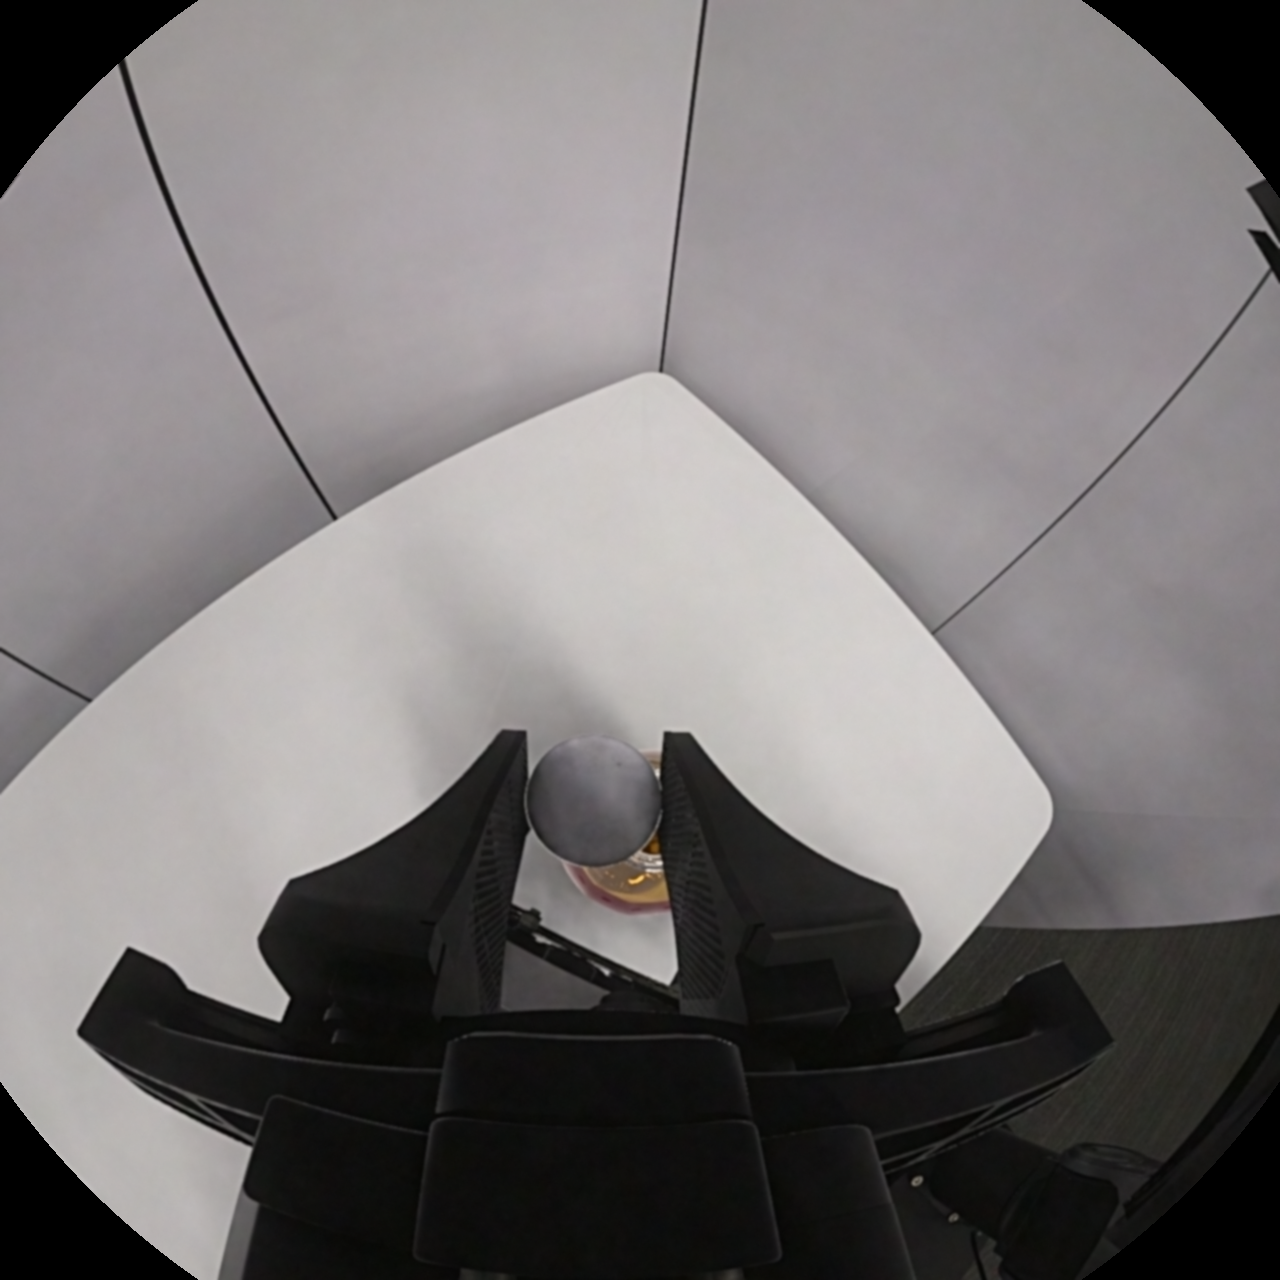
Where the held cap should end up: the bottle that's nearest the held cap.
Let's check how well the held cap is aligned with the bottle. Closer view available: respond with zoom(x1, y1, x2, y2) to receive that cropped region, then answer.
zoom(430, 620, 750, 940)
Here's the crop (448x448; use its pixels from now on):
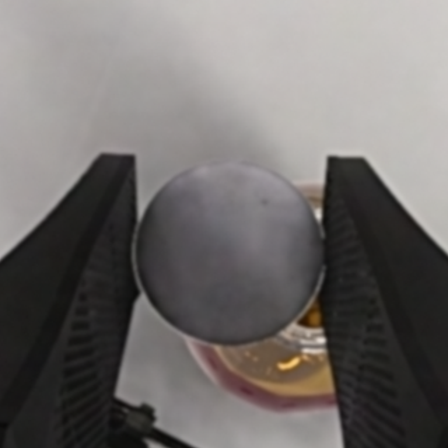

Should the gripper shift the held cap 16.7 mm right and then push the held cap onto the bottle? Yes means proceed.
Yes. It's already straight, so go ahead.
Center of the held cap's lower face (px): [230, 259]
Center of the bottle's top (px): [320, 271]
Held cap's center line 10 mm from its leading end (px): [229, 252]
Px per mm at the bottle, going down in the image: 5.2
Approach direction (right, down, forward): [-0.06, 0.42, 0.91]
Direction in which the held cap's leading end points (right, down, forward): [-0.05, 0.41, 0.91]
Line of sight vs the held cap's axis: 7°
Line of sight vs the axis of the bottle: 8°

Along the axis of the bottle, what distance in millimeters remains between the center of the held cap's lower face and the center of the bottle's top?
Unclear from nearly end-on: probably 2 to 18 mm. A look from the side would help.
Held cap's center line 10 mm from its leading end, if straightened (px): [229, 252]
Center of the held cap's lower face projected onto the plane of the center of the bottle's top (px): [232, 268]
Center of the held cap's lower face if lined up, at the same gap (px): [328, 263]
